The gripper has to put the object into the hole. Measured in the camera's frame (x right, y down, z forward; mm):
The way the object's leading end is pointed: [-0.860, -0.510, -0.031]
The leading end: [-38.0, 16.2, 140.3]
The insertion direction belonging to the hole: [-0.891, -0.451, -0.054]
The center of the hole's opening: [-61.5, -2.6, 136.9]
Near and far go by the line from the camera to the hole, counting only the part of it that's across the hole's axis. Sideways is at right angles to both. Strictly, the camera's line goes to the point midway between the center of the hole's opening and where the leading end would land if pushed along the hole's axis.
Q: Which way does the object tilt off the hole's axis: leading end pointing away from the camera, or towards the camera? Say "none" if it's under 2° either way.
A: none
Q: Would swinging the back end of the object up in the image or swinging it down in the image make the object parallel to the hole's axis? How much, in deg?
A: Up, 4°
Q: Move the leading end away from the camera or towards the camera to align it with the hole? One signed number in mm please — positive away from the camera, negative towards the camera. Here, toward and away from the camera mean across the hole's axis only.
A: -3.0
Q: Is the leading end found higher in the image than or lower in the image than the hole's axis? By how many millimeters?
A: Lower, 5.7 mm
